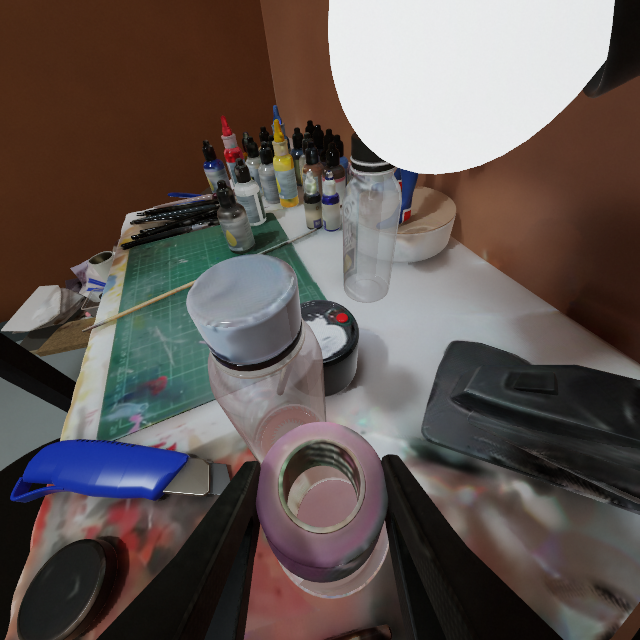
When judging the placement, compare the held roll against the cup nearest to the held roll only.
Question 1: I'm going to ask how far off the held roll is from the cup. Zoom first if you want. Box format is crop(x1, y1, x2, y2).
crop(190, 340, 490, 640)
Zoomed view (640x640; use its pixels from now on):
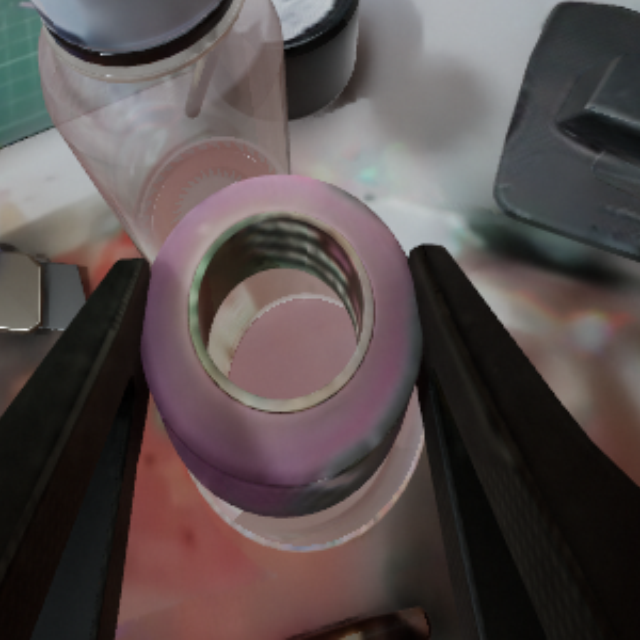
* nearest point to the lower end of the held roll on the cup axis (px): [287, 340]
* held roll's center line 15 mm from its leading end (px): [281, 304]
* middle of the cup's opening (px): [297, 366]
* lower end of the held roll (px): [282, 344]

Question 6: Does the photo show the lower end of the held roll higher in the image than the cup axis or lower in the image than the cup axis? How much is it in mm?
lower, 0.5 mm

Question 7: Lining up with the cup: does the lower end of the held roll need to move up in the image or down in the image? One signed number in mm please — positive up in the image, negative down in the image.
+0.5

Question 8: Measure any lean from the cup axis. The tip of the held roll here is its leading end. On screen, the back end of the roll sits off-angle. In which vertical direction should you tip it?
Down
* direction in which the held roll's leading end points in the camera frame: [0.02, 0.81, 0.59]
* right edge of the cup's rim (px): [425, 364]

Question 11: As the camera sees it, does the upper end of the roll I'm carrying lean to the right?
Yes

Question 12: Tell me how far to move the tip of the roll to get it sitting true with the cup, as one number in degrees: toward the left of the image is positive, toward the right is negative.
-3°
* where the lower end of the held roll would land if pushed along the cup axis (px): [293, 369]

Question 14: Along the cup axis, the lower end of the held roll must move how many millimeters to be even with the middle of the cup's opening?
Hard to tell from nearly end-on: probably 20 to 36 mm. A side view would help.
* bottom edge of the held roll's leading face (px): [282, 518]
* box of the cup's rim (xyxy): [174, 232, 425, 542]
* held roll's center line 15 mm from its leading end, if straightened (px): [275, 328]
